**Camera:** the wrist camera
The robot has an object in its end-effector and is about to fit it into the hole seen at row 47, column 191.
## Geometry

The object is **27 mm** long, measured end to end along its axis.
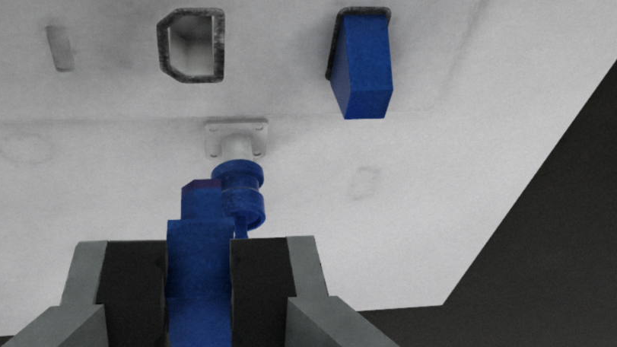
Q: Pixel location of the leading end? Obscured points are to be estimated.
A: (202, 205)
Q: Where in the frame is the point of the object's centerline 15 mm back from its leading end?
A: (203, 267)
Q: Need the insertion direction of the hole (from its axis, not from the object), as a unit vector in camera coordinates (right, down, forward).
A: [-0.11, -0.80, 0.59]
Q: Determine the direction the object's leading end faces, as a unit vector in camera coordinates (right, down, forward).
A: [-0.11, -0.72, 0.69]
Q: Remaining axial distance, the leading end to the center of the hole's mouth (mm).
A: 31 mm
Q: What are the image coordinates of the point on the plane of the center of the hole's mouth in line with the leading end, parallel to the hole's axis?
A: (198, 93)
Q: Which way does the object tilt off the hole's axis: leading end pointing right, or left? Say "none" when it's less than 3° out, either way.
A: none
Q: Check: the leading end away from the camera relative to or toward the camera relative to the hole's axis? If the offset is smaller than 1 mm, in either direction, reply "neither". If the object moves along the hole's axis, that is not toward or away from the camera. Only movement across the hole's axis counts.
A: Away
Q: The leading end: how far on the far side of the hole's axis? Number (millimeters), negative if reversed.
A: +16
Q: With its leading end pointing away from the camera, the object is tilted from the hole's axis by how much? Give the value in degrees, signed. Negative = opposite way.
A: +7
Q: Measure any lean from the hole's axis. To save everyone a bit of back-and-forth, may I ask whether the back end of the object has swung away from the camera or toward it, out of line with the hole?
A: Toward
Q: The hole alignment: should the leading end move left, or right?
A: Left
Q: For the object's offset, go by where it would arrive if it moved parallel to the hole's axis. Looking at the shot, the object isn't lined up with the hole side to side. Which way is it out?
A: Right
